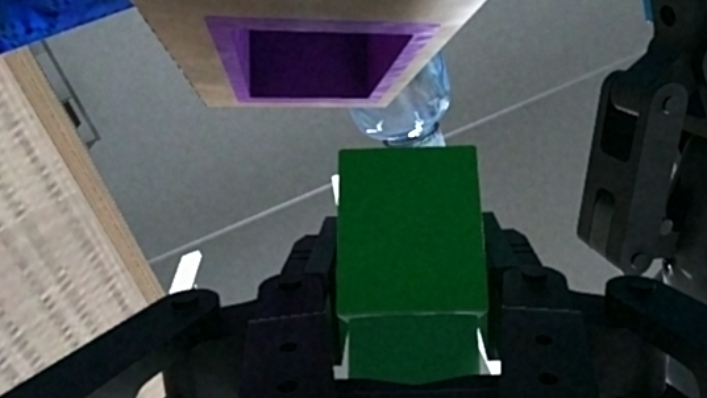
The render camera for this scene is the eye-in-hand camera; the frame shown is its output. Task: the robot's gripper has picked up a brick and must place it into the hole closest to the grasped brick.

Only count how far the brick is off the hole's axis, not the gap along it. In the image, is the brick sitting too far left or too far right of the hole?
Right

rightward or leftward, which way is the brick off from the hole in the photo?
rightward

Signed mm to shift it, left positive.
23.1 mm

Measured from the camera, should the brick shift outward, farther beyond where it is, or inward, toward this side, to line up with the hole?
Inward

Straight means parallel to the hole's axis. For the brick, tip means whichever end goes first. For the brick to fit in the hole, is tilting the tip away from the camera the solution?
No

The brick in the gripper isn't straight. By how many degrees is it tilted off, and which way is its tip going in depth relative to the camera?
15°, tip away from the camera

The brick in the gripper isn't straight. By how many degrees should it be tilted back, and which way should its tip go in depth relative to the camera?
15°, tip toward the camera
